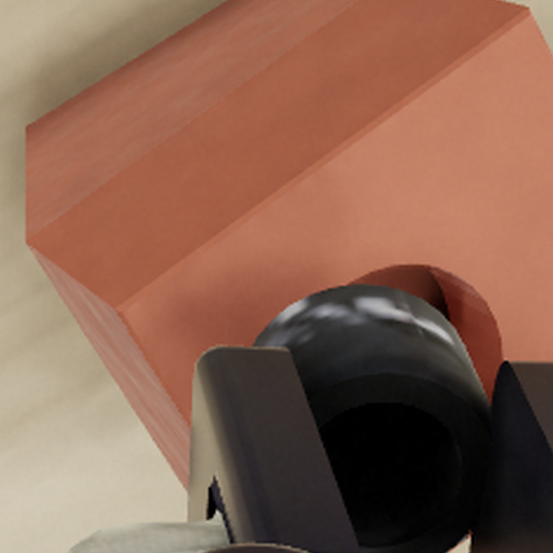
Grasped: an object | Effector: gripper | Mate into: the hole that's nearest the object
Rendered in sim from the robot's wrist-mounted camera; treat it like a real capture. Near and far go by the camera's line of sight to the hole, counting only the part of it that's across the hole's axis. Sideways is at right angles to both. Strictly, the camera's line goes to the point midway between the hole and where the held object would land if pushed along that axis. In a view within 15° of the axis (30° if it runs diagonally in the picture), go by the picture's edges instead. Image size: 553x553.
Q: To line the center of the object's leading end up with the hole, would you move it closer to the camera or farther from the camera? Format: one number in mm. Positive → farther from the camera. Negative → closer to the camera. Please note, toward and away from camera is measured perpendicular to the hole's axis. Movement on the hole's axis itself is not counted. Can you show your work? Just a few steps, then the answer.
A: Leading end at [354, 390], hole at [394, 382]
Gap along the axis ≈ 13.4 mm
Pushed straight in, it lands at [288, 347]
Its miss has a component of 107.2 px closer to the camera
Scale that way ≈ 8.99 px/mm
Offset = 107.2 / 8.99 = 11.9 mm
So: 11.9
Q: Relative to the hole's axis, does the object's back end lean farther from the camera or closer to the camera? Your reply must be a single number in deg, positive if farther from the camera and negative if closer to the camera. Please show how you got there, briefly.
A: Leading end at [354, 390]
10 mm back along its center line: [368, 439]
If it were straight, that would be at [409, 427]
The difference has a component of 22.2 px closer to the camera
At about 10.02 px/mm, that's 22.2 / 10.02 = 2.2 mm
Its back end leans asin(2.2 / 10) = 13° that way, so its leading end points farther from the camera
So: -13
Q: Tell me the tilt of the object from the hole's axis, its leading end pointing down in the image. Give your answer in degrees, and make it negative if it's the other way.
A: -16
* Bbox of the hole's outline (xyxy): [282, 263, 502, 497]
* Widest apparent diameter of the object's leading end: 235 px
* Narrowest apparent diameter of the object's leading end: 205 px
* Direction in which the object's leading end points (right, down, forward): [0.05, -0.39, 0.92]
